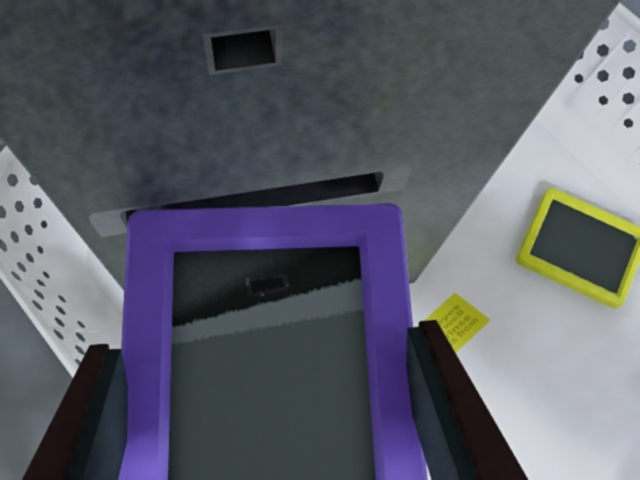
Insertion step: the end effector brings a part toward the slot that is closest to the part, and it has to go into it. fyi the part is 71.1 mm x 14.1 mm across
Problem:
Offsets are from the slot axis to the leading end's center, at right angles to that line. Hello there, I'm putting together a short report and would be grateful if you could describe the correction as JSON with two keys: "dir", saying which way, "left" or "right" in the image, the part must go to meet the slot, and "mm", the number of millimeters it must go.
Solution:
{"dir": "left", "mm": 2.5}
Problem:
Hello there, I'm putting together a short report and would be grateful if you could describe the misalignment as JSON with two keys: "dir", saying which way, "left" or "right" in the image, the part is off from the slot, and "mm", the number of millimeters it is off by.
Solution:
{"dir": "right", "mm": 2.5}
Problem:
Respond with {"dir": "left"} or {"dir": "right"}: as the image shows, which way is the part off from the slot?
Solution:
{"dir": "right"}
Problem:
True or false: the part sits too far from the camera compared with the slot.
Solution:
False
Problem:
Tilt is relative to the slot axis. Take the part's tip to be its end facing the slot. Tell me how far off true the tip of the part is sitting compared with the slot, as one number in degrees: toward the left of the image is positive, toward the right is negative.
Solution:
-8°
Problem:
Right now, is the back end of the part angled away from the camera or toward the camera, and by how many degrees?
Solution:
Toward the camera, 5 degrees
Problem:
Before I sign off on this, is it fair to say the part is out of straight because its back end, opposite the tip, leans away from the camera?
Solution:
No
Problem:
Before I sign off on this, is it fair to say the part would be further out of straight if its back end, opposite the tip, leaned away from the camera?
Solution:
No
